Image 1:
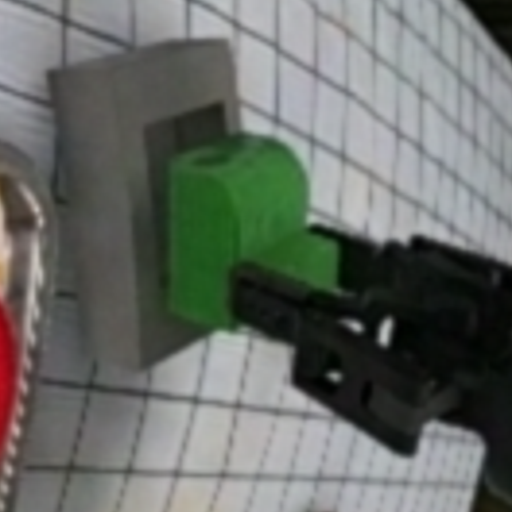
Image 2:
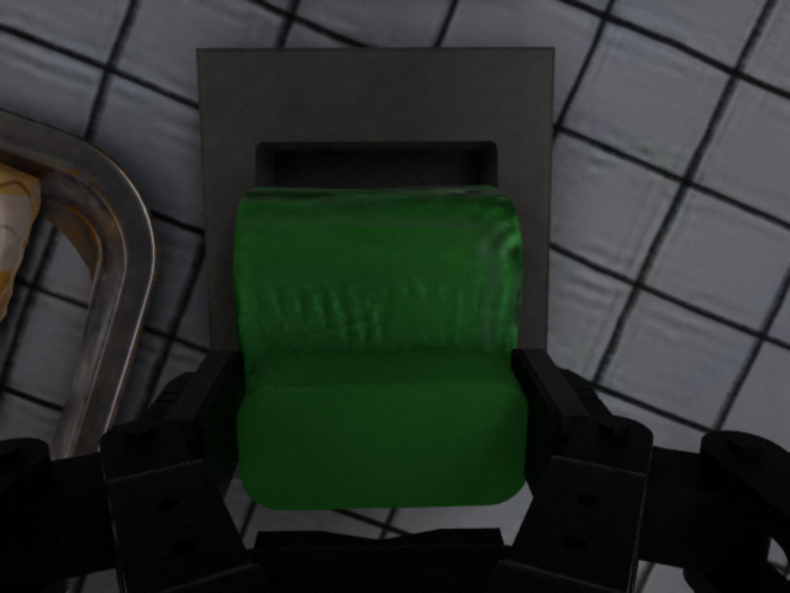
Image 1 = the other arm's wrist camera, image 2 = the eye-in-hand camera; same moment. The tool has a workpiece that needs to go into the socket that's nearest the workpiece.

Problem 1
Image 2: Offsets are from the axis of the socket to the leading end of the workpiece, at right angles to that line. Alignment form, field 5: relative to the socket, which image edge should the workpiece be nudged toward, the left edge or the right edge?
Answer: Right edge

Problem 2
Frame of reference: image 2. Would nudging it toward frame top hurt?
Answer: No

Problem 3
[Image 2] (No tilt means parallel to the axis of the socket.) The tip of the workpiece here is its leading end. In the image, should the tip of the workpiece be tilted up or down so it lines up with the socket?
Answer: down
